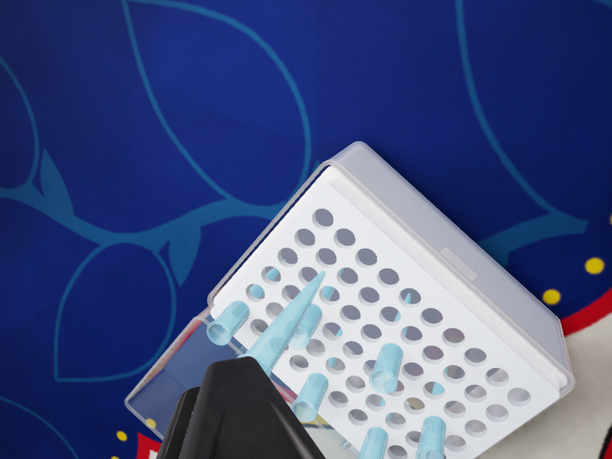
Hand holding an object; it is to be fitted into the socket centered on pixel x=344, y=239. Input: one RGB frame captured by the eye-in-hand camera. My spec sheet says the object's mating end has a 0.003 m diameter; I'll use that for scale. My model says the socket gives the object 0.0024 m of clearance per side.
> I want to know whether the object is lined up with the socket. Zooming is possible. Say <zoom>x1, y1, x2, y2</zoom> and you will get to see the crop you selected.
<zoom>230, 150, 410, 330</zoom>
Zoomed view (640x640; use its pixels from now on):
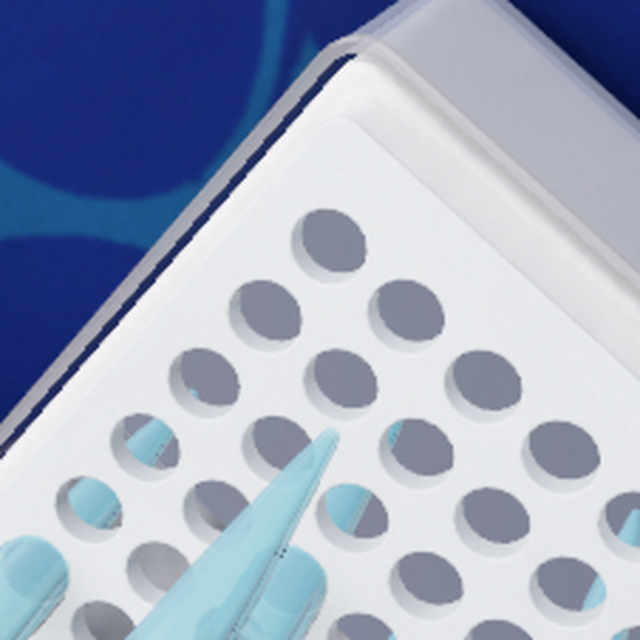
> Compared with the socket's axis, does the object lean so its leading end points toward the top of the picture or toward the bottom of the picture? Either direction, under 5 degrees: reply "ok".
ok
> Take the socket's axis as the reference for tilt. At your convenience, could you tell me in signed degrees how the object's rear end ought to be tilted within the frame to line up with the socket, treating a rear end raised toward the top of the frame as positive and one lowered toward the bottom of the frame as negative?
+3°
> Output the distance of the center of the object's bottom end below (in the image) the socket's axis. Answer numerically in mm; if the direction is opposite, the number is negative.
-3.1
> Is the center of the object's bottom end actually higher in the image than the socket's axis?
Yes
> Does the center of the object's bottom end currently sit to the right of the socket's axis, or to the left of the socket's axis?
Right
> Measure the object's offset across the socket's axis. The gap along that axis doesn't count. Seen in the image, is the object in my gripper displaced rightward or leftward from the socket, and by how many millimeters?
Rightward, 2.9 mm
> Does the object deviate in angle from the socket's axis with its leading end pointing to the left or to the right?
Right
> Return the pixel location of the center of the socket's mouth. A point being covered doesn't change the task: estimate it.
(405, 317)
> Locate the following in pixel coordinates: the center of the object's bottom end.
(332, 435)
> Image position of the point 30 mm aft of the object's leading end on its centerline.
(205, 610)
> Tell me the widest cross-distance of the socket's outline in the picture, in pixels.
79 px
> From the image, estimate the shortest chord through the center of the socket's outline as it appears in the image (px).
71 px
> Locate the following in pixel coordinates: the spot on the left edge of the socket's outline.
(367, 313)
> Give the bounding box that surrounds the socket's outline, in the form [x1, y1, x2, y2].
[368, 280, 444, 354]
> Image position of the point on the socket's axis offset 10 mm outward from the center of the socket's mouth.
(380, 352)
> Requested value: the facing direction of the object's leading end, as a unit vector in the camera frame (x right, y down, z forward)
[0.33, -0.36, 0.88]
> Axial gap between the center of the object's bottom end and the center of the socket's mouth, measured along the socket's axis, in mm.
37.5 mm
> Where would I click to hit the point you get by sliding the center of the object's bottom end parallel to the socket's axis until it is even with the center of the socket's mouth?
(434, 291)
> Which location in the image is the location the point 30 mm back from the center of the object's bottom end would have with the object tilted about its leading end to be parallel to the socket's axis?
(217, 595)
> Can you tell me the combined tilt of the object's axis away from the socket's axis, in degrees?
3 degrees
